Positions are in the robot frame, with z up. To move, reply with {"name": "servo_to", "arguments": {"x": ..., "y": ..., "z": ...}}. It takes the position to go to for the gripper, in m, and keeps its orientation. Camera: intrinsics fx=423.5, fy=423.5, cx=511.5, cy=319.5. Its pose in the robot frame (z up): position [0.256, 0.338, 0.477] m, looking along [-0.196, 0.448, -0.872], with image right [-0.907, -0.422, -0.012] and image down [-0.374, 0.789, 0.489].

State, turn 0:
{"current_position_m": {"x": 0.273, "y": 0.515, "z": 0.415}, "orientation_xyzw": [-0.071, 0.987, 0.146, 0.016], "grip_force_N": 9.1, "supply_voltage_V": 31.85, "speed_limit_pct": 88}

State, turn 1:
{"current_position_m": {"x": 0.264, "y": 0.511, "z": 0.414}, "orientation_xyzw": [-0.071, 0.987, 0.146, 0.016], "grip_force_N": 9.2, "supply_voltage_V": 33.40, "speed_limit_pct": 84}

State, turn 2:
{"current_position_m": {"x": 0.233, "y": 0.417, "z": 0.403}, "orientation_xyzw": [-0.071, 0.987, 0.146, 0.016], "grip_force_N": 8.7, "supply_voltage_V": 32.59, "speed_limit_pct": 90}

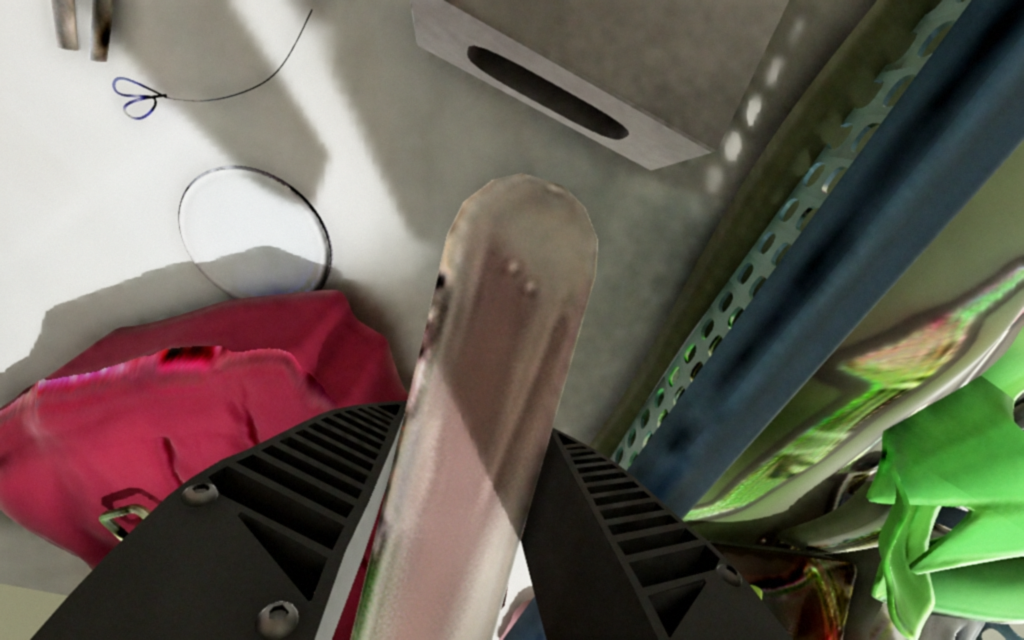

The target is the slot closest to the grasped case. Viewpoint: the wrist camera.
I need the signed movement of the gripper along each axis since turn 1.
{"x": -0.031, "y": -0.094, "z": -0.011}

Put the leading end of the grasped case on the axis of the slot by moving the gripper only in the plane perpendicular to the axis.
{"name": "servo_to", "arguments": {"x": 0.239, "y": 0.417, "z": 0.402}}
